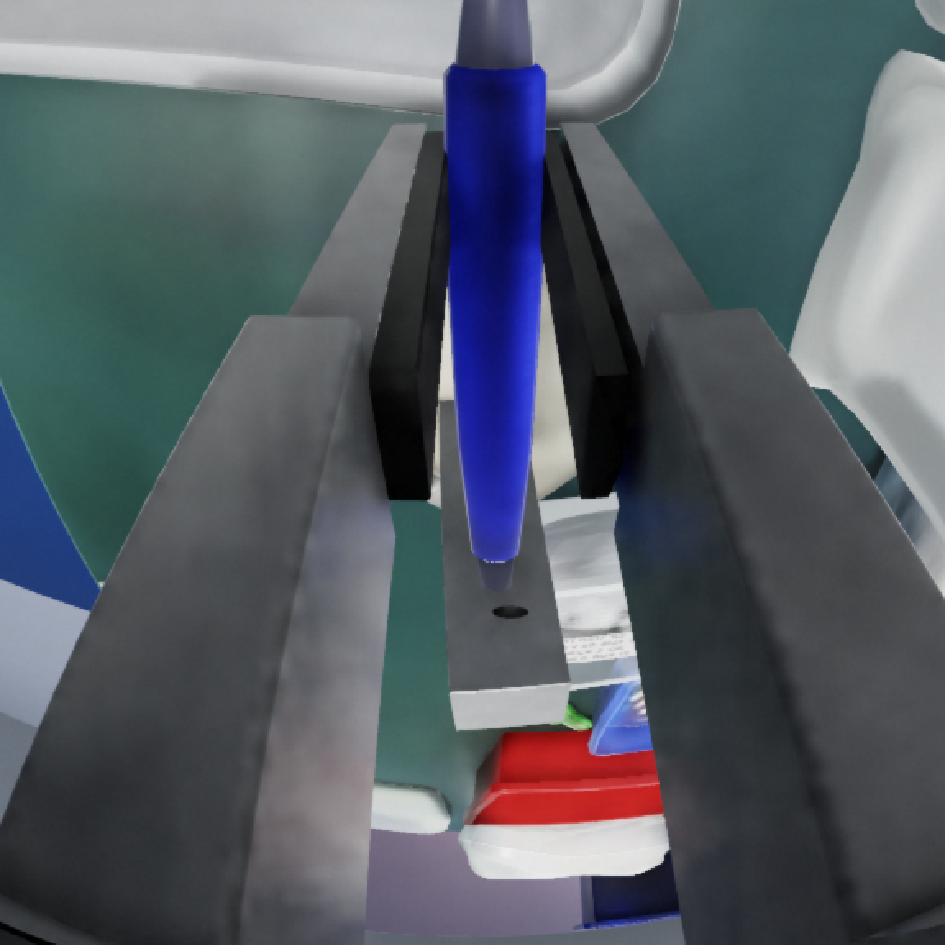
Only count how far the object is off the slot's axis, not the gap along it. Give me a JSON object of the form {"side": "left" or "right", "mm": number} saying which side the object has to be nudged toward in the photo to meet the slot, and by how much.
{"side": "right", "mm": 3.3}

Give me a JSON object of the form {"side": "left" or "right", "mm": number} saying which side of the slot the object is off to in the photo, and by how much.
{"side": "left", "mm": 3.3}

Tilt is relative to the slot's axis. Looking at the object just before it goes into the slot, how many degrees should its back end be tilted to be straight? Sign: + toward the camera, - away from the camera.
-7°

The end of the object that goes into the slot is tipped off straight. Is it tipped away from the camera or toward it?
away

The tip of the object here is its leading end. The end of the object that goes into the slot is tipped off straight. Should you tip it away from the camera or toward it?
toward
